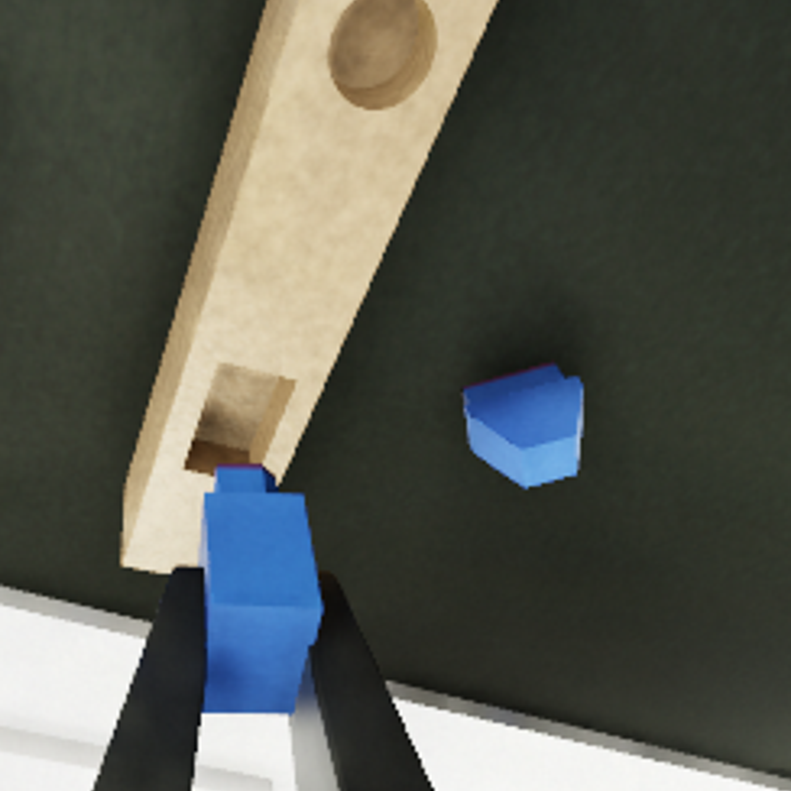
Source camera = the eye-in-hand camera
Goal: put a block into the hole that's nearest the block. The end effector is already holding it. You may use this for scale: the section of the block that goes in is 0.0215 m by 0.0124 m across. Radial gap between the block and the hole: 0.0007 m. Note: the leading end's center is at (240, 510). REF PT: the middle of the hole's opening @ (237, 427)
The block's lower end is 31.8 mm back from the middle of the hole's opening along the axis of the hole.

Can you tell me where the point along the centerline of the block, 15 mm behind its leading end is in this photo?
(248, 590)
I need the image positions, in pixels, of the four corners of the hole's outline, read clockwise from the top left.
(219, 360), (297, 380), (253, 485), (181, 469)
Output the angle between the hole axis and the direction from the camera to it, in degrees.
34.2
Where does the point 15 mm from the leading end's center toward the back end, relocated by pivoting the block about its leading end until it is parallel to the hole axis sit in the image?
(248, 585)
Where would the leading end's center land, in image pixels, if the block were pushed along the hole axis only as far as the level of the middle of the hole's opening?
(227, 389)
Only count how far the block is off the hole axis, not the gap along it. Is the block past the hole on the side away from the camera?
No
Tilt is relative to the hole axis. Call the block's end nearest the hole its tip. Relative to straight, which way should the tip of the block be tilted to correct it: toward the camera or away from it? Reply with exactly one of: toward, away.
away
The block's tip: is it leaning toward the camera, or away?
toward
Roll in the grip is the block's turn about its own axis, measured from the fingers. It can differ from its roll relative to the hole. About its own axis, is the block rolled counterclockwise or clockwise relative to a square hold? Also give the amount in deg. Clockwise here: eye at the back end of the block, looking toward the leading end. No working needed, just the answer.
0.0°
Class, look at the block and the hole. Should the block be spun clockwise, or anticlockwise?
clockwise
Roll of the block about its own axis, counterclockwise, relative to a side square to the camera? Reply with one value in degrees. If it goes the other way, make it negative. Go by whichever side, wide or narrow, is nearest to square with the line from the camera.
-9.4
